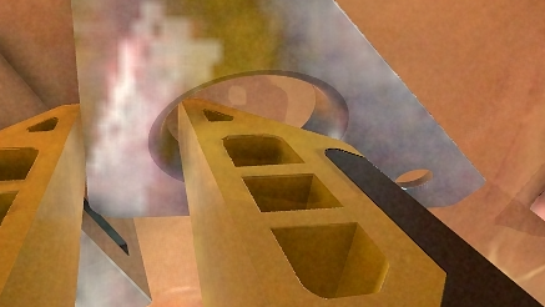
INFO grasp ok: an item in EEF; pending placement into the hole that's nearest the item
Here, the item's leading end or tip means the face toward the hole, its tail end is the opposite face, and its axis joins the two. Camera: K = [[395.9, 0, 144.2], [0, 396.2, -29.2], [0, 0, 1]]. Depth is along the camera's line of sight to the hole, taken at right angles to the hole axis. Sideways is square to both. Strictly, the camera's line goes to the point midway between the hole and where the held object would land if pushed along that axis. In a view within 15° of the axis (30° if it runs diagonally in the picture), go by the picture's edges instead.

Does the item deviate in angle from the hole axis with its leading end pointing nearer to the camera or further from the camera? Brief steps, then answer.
If it were straight, the item would be seen about 71° from end-on
It's seen about 47° from end-on
Its tail end leans 71 - 47 = 24° nearer to the camera, so its leading end points further from the camera
Answer: Further

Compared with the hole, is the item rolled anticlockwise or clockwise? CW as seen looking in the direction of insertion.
Anticlockwise

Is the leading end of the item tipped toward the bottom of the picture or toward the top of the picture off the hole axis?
Up

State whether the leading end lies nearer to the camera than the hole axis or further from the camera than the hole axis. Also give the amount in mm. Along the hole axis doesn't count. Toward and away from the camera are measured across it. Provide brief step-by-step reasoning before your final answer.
Leading end at (99, 211), hole at (96, 216)
Gap along the axis ≈ 3.3 mm
Pushed straight in, it lands at (89, 217)
Its miss has a component of 7.3 px nearer to the camera
Scale that way ≈ 1.36 px/mm
Offset = 7.3 / 1.36 = 5.4 mm
Answer: Nearer, 5.4 mm

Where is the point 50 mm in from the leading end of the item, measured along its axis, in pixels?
(255, 130)

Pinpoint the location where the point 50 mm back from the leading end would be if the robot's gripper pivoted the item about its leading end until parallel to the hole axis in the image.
(255, 108)

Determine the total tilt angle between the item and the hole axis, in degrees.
24°
